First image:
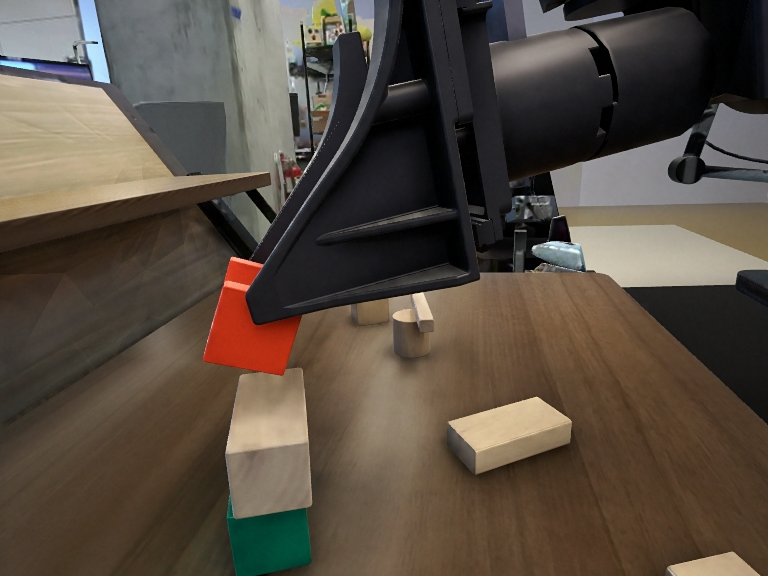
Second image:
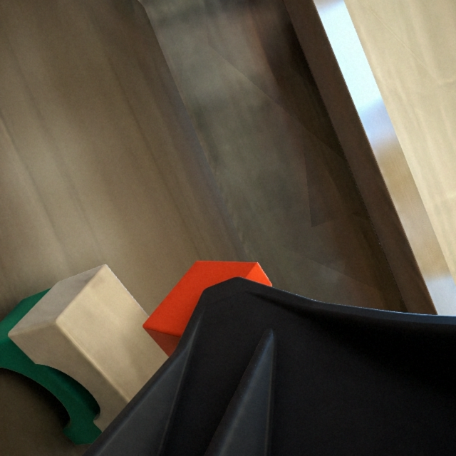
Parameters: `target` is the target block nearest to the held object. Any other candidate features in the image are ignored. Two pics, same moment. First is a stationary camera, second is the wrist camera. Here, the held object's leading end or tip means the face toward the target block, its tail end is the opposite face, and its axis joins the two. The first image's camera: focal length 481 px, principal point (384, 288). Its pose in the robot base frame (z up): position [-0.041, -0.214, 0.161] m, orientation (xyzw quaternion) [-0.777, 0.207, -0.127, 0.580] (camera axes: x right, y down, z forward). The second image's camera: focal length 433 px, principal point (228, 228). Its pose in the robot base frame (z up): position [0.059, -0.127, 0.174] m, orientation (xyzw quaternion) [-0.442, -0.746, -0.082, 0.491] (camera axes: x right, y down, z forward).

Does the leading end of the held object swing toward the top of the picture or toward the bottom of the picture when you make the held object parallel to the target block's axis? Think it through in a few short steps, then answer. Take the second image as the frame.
Leading end at (218, 351)
10 mm back along its center line: (238, 355)
If it were straight, that would be at (241, 346)
The difference has a component of 8.5 px toward the bottom of the picture
At about 3.13 px/mm, that's 8.5 / 3.13 = 2.7 mm
Its tail end leans asin(2.7 / 10) = 16° that way, so its leading end points toward the top of the picture
So: down
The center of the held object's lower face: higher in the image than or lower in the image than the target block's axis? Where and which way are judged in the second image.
lower
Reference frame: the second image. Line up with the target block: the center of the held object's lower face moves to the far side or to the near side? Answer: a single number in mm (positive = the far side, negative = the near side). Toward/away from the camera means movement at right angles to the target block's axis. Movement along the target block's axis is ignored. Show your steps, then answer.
The second image: leading end at (218, 351), target block at (138, 353)
The first image: leading end at (245, 341), target block at (269, 403)
Let g be the gap along the axis, d the offset away from the second image's camera, and s the offset downward in the second image
s ≈ 5.2 mm
In the second image it looks 26.3 mm out along the axis: 0.7 g + 0.72 d - 0.02 s = 26.3
In the first image it looks -6.6 mm across the axis (right is positive): -0.7 d + 0.71 s = -6.6
Solving: g = 22.6 mm, d = 14.7 mm
So: -14.7
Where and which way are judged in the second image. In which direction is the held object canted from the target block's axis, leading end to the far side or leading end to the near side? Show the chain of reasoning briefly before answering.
Leading end at (218, 351)
10 mm back along its center line: (238, 355)
If it were straight, that would be at (241, 346)
The difference has a component of 3.8 px to the near side
At about 1.65 px/mm, that's 3.8 / 1.65 = 2.3 mm
Its tail end leans asin(2.3 / 10) = 13° that way, so its leading end points to the far side
So: far side
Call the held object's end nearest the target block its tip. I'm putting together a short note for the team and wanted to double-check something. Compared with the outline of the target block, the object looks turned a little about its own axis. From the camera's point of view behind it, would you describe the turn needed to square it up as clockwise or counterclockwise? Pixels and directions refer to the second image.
Clockwise
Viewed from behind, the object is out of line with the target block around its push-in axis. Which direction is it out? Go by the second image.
Counterclockwise
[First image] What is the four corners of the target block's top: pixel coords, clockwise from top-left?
(239, 374), (302, 366), (308, 440), (223, 453)
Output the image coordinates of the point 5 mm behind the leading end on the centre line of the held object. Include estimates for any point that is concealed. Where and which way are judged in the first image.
(248, 330)
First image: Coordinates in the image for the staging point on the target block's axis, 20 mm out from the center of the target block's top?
(263, 358)
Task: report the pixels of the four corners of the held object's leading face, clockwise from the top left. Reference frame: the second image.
(196, 258), (277, 369), (238, 438), (140, 326)
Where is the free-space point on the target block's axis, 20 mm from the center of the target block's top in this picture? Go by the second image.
(182, 342)
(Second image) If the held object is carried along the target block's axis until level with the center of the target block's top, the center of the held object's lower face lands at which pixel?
(169, 361)
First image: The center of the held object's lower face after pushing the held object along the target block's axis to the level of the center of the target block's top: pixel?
(251, 390)
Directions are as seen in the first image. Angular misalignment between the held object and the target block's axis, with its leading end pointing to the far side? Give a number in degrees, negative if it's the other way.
-1
